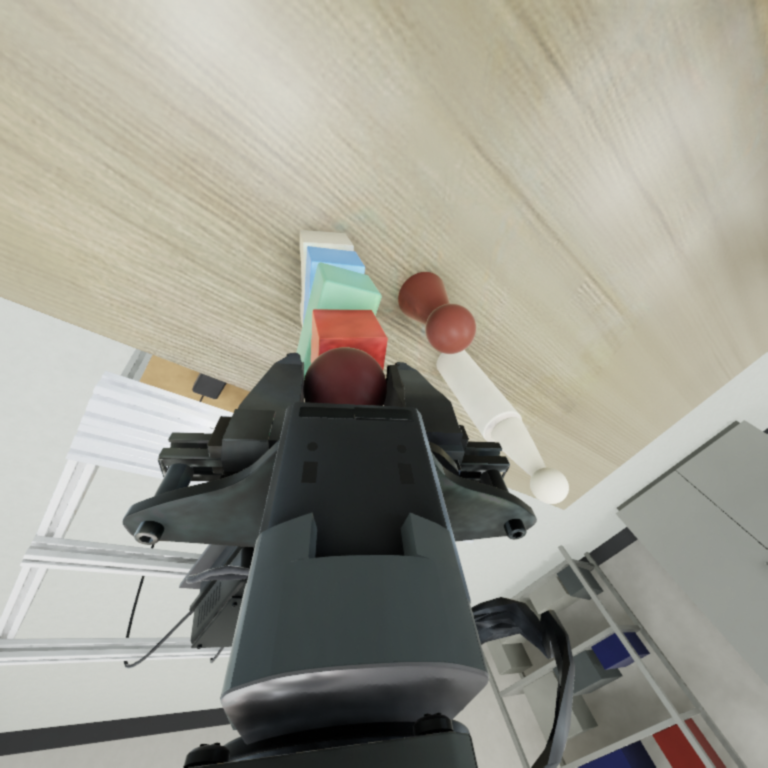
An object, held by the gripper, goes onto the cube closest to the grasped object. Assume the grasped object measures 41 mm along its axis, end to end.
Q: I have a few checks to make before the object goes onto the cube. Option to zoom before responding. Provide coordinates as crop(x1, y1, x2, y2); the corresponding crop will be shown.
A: crop(250, 300, 420, 470)
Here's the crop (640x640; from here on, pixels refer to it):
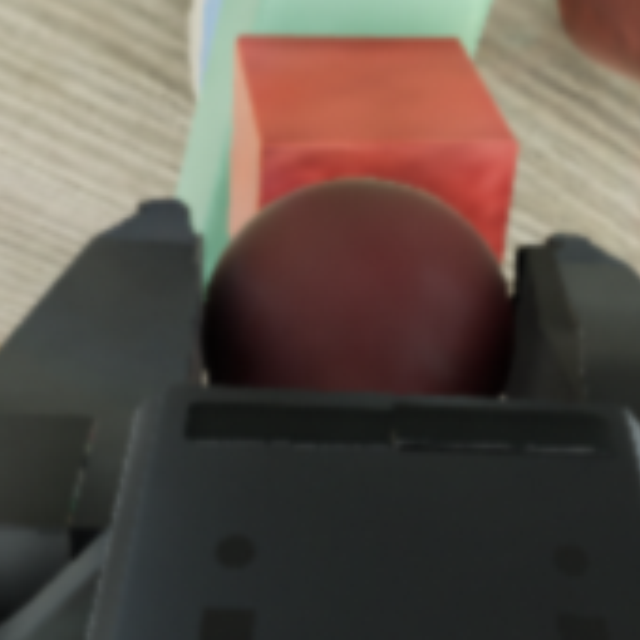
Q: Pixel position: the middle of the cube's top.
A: (385, 258)
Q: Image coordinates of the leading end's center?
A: (361, 285)
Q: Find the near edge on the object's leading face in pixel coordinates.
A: (325, 173)
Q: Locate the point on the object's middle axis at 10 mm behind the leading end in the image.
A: (359, 340)
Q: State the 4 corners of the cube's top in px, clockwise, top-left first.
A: (260, 140), (529, 144), (490, 357), (248, 366)
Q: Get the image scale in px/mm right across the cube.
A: 8.7
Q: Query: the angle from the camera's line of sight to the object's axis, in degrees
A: 35
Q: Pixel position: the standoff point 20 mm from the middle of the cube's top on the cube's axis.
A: (420, 364)
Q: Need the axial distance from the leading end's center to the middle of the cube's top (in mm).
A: 5.2
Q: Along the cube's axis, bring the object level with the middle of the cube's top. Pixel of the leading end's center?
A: (353, 260)
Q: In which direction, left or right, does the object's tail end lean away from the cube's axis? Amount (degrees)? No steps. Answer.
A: 10° left
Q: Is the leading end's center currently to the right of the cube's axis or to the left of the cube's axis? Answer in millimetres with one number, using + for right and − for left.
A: -3.5
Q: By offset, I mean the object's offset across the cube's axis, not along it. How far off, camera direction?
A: 1.1 mm too close to the camera.
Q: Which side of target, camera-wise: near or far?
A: Near.
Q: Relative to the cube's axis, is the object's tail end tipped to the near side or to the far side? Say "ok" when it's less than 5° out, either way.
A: ok
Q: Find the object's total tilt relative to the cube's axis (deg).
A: 11
